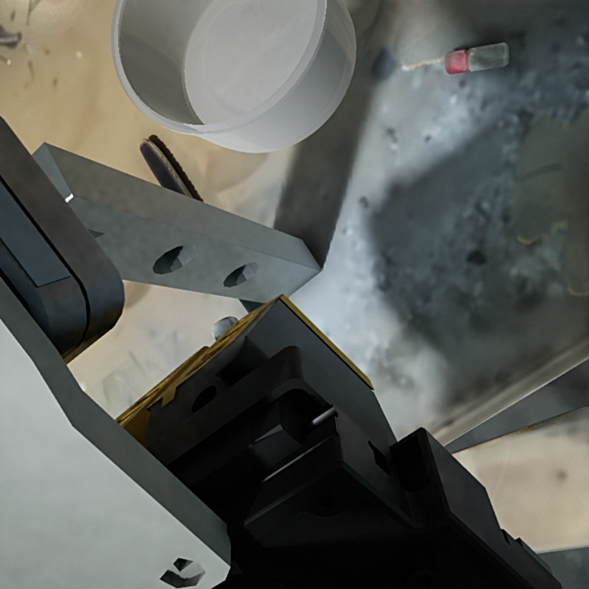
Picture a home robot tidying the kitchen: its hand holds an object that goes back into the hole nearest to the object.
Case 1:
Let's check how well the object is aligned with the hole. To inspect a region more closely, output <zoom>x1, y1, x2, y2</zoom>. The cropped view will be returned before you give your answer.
<zoom>120, 210, 260, 350</zoom>
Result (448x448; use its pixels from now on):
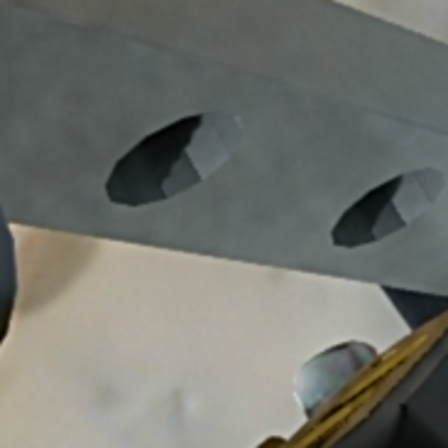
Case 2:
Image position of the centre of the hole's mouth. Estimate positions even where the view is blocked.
(175, 159)
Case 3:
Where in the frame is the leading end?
(329, 361)
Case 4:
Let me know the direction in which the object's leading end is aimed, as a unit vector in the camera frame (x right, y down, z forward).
[-0.48, -0.82, 0.33]
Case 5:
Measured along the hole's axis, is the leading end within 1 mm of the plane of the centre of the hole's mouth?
No
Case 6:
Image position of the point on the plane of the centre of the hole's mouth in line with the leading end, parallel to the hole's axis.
(202, 141)
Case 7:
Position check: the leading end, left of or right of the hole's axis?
Right
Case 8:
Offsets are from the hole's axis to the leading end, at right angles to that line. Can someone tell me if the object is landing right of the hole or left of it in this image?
It's landing right of it.
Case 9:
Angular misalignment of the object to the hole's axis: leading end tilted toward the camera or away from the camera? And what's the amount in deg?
0 degrees
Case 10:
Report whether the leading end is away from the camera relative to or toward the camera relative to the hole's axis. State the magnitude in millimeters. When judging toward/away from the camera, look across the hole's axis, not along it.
Toward, 1 mm
